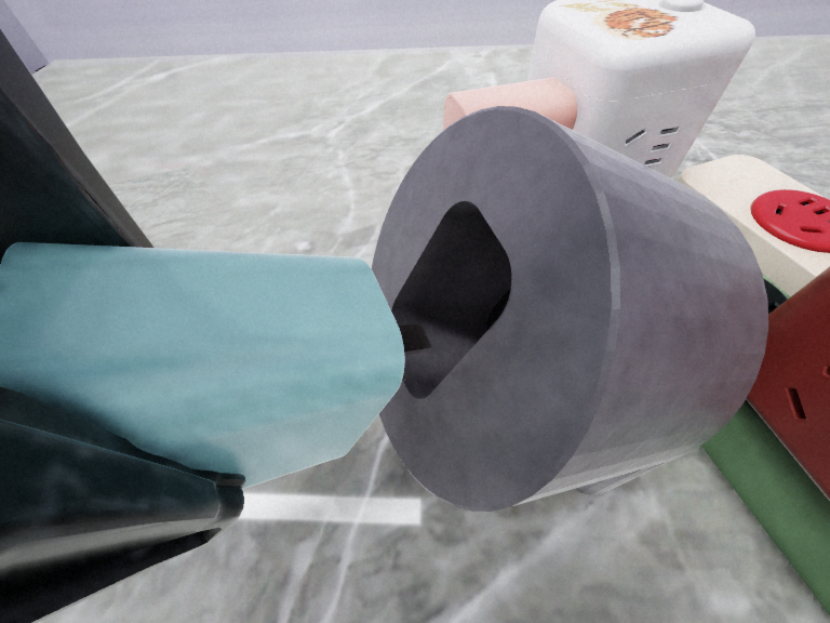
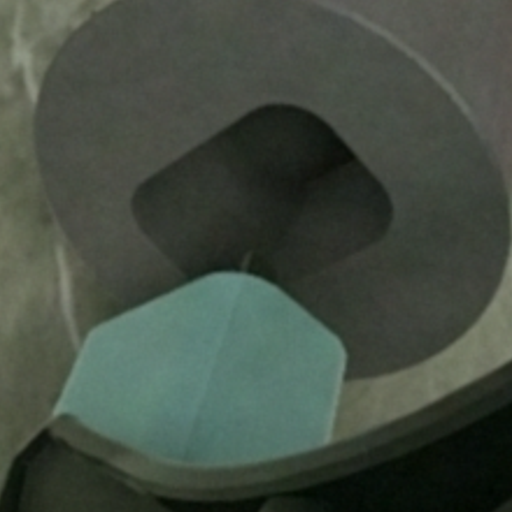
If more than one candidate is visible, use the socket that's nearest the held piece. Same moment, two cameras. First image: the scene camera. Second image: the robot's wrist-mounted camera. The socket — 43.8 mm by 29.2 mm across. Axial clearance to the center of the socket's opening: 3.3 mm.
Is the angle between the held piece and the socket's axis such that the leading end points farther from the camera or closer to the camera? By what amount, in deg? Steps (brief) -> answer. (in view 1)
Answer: If it were straight, the held piece would be seen about 60° from end-on
It's seen about 56° from end-on
Its back end leans 60 - 56 = 4° closer to the camera, so its leading end points farther from the camera
Answer: Farther, 4°

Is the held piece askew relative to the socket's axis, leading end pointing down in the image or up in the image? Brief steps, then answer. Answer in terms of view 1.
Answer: Leading end at (414, 353)
50 mm back along its center line: (129, 397)
If it were straight, that would be at (133, 352)
The difference has a component of 41.6 px down in the image
At about 6.8 px/mm, that's 41.6 / 6.8 = 6.1 mm
Its back end leans asin(6.1 / 50) = 7° that way, so its leading end points up in the image
Answer: Up

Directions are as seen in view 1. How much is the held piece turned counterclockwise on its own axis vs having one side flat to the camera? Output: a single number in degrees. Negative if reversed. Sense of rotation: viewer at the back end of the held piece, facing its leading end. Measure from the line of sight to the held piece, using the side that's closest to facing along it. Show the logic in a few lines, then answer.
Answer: Across its leading end, its midline runs from (408, 342) to (420, 365)
Square to the camera, that would run from (412, 339) to (416, 367)
So it's rolled about 28° counterclockwise
Answer: 28

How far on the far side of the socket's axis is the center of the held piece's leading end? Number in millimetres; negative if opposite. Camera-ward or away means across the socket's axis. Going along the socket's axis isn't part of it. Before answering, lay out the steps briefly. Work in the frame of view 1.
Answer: View 1: leading end at (414, 353), socket at (436, 306)
View 2: leading end at (236, 272), socket at (254, 212)
Let g be the gap along the axis, d the offset away from view 1's camera, and s the offset downward in view 1
s ≈ 10.7 mm
In view 1 it looks 4.0 mm out along the axis: 0.83 g + 0.55 d - 0.04 s = 4.0
In view 2 it looks 2.0 mm across the axis (right is positive): -0.9 d + 0.44 s = 2.0
Solving: g = 3.3 mm, d = 3.0 mm
Answer: 3.0

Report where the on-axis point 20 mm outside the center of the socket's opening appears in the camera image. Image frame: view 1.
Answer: (350, 298)

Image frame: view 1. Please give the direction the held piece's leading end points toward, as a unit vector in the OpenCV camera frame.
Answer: [0.82, -0.06, 0.57]

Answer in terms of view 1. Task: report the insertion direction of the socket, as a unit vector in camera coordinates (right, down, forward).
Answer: [0.86, 0.06, 0.50]

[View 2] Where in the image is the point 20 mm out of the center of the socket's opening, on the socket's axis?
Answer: (210, 296)

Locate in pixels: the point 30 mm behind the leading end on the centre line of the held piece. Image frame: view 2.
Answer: (186, 423)

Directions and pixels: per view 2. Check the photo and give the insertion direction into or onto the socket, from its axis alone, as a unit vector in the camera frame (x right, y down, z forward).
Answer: [0.34, -0.54, 0.77]

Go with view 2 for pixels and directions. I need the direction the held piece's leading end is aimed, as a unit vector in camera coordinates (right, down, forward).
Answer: [0.24, -0.64, 0.73]

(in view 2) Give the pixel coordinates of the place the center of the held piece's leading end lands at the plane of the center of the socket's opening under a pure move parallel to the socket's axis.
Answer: (243, 259)

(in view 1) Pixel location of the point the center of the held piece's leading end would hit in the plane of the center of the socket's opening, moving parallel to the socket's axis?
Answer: (426, 353)

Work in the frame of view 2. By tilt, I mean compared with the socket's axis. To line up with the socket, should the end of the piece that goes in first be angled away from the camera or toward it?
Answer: away
